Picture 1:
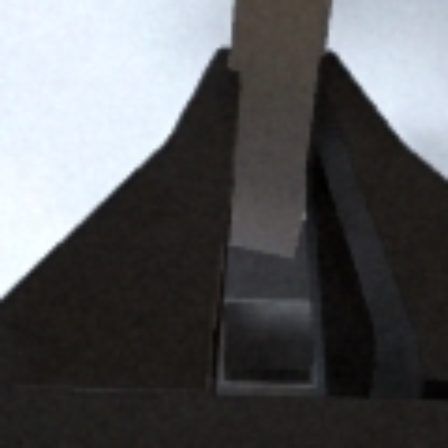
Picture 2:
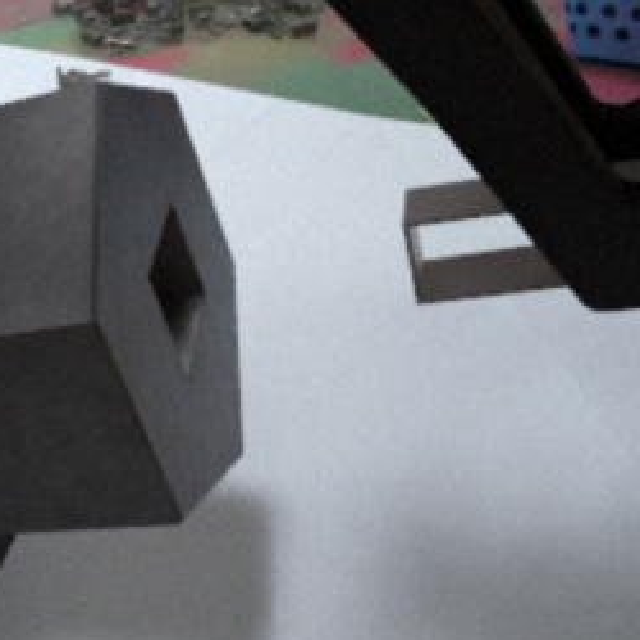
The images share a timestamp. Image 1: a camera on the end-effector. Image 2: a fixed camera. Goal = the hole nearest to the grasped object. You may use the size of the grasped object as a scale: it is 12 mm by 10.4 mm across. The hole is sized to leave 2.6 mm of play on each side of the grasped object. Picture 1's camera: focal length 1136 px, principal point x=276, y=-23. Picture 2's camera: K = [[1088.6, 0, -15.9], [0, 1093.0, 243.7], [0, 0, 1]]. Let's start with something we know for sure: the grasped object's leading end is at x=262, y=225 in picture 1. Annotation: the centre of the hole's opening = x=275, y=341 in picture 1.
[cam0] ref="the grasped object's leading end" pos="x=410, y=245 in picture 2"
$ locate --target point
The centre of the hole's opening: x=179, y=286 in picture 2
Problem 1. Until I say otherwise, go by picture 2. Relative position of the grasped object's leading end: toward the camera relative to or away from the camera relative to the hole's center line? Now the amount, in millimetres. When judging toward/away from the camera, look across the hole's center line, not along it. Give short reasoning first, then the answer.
Picture 2: leading end at x=410, y=245, hole at x=179, y=286
Picture 1: leading end at x=262, y=225, hole at x=275, y=341
Let g be the gap along the axis, d the offset away from picture 2's camera, and s the offset downward in picture 2
s ≈ -0.6 mm
In picture 2 it looks 28.1 mm out along the axis: 0.95 g + 0.3 d = 28.1
In picture 1 it looks -4.3 mm across the axis (right is positive): -0.89 d + 0.45 s = -4.3
Solving: g = 28.1 mm, d = 4.5 mm
Answer: Away, 4.5 mm

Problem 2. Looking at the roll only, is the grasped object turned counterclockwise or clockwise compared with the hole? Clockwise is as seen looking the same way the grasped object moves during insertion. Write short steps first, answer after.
Across its leading end, its midline runs from x=402, y=205 to x=418, y=284
Matched to the hole, that would run from x=402, y=210 to x=418, y=279
So it's rolled about 13° clockwise
Answer: Clockwise

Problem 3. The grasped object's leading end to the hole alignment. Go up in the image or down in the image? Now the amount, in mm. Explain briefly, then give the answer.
Leading end at x=410, y=245, hole at x=179, y=286
Gap along the axis ≈ 28.1 mm
Pushed straight in, it lands at x=188, y=280
Its miss has a component of 4.3 px up in the image
Scale that way ≈ 7.66 px/mm
Offset = 4.3 / 7.66 = 0.6 mm
Answer: Down, 0.6 mm

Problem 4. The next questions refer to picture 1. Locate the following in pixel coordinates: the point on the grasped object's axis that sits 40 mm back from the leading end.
x=281, y=29

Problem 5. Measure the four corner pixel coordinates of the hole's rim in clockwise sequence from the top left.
x=225, y=301, x=323, y=304, x=327, y=384, x=223, y=382

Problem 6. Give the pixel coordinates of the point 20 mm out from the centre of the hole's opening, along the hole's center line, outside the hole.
x=284, y=269

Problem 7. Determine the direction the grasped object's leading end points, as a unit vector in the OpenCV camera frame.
[-0.07, 0.79, 0.60]

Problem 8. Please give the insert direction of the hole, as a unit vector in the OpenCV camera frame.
[-0.07, 0.78, 0.62]

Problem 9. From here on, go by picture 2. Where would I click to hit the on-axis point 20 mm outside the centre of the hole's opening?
x=337, y=261

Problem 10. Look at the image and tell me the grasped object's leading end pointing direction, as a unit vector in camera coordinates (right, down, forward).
[-0.89, 0.14, 0.44]

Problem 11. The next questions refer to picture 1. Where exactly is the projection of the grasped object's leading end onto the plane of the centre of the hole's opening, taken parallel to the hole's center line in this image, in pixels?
x=251, y=330
